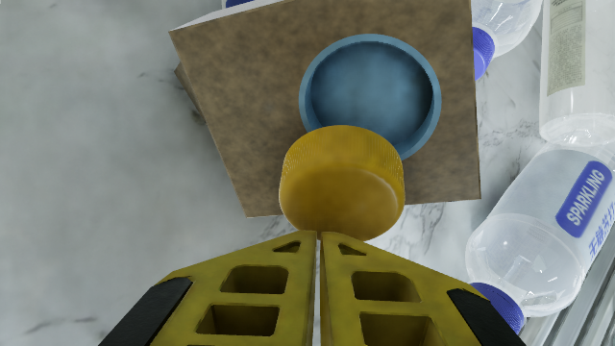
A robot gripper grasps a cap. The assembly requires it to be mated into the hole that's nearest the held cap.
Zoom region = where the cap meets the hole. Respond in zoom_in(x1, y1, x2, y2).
zoom_in(220, 0, 530, 310)
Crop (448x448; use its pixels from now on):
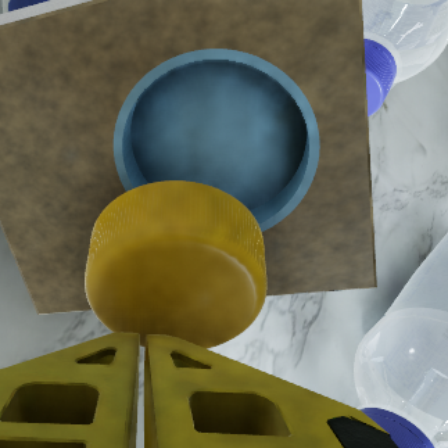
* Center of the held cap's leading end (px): [175, 250]
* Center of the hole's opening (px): [212, 154]
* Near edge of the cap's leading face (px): [194, 181]
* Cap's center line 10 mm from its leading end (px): [174, 291]
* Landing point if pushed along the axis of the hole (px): [183, 222]
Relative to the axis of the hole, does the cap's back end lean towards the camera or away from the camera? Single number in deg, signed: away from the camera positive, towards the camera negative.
+9
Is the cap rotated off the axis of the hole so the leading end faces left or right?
Left
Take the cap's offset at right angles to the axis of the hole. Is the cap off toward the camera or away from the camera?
away from the camera
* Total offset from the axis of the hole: 15 mm
